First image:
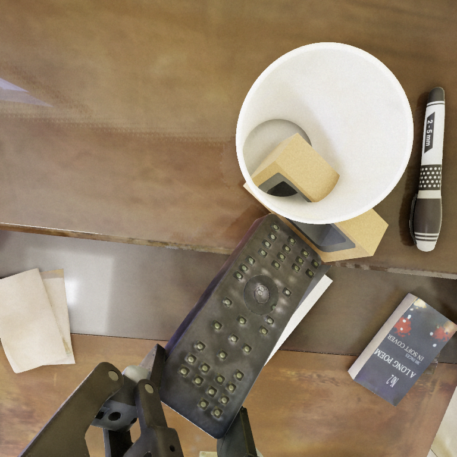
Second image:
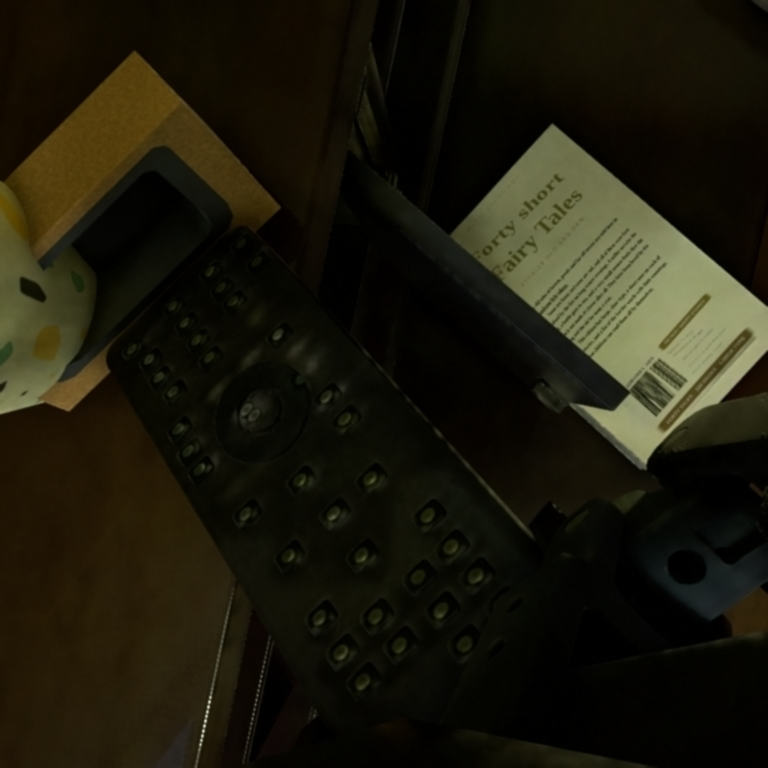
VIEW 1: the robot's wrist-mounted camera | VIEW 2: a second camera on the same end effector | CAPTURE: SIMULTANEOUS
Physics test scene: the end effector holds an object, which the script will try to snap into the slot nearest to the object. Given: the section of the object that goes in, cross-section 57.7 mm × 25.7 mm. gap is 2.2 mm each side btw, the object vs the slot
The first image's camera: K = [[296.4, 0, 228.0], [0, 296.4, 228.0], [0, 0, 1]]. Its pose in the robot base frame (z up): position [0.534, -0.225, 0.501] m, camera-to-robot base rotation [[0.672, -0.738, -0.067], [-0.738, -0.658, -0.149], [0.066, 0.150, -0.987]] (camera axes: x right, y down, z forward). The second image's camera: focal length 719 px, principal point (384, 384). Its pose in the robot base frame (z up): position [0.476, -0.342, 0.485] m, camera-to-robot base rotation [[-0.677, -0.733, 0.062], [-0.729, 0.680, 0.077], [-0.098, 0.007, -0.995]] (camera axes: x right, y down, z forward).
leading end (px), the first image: (289, 237)
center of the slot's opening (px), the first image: (303, 216)
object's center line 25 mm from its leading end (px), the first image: (274, 262)
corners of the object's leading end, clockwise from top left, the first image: (258, 218), (273, 211), (322, 257), (304, 259)
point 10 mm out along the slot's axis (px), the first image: (297, 226)
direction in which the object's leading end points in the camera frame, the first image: [0.56, -0.74, 0.38]
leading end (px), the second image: (193, 303)
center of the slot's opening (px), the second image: (107, 275)
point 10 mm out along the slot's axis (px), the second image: (120, 296)
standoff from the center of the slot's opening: 0.0067 m
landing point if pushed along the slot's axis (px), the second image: (183, 290)
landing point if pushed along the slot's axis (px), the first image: (294, 230)

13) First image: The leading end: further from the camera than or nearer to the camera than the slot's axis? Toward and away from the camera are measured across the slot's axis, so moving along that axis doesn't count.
further

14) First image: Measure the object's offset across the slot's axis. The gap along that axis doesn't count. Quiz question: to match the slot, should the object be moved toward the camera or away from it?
Toward it

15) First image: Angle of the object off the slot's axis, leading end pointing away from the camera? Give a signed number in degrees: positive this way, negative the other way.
-1

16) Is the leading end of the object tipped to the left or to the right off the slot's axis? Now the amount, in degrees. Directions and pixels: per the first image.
1° left

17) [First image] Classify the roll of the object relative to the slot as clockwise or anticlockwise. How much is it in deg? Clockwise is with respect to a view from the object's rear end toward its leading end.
1° clockwise

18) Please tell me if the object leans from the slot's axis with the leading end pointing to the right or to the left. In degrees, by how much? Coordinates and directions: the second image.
1° left
